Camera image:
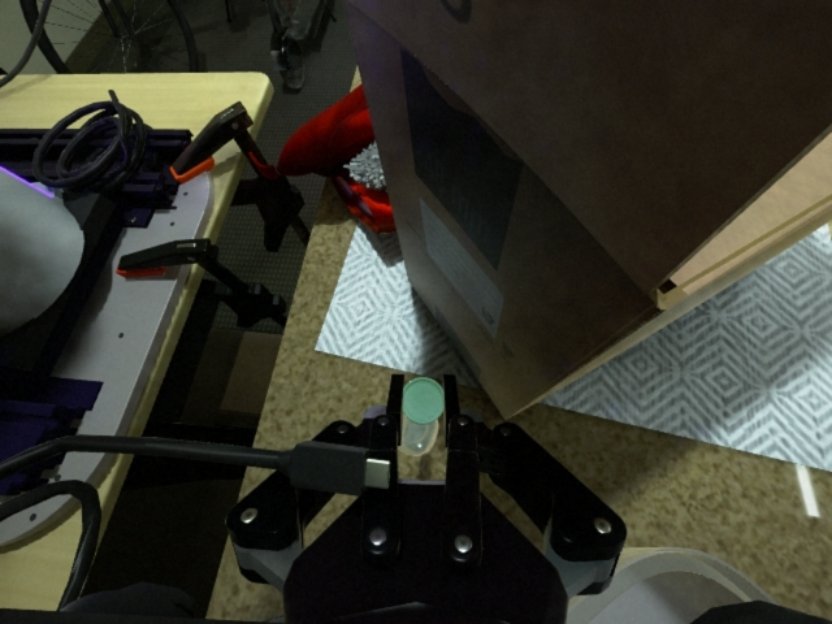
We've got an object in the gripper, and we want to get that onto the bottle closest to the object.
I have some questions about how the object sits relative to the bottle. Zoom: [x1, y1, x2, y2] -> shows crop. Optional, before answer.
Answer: [360, 320, 490, 450]
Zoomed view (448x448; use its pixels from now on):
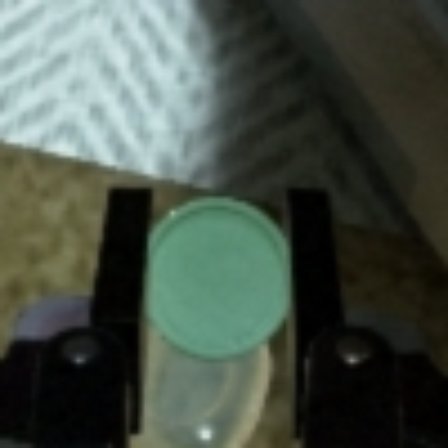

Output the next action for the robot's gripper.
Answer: Swing the object's tail end 4 degrees left, pivoting on its leading end. Move the object 8.4 mm left and 12.3 mm down in the image. Then guide it straight on.

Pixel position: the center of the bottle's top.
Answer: (176, 368)

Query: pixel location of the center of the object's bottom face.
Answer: (215, 288)

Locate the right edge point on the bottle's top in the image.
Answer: (228, 368)

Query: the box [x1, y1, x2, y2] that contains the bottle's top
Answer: [125, 314, 228, 424]

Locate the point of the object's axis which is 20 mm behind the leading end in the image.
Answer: (216, 276)

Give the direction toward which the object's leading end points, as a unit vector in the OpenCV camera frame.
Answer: [0.01, 0.35, 0.94]

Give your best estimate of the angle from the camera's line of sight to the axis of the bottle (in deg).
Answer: 6 degrees

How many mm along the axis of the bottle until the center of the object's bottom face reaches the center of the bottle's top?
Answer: Can't tell exactly when looking along the axis: probably 13 to 37 mm. A look from the side would help.

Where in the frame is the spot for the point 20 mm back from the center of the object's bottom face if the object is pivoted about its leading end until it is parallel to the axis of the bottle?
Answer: (206, 273)

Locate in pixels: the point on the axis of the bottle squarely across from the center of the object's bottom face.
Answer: (166, 363)

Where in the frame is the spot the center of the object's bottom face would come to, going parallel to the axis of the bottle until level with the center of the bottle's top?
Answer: (221, 299)
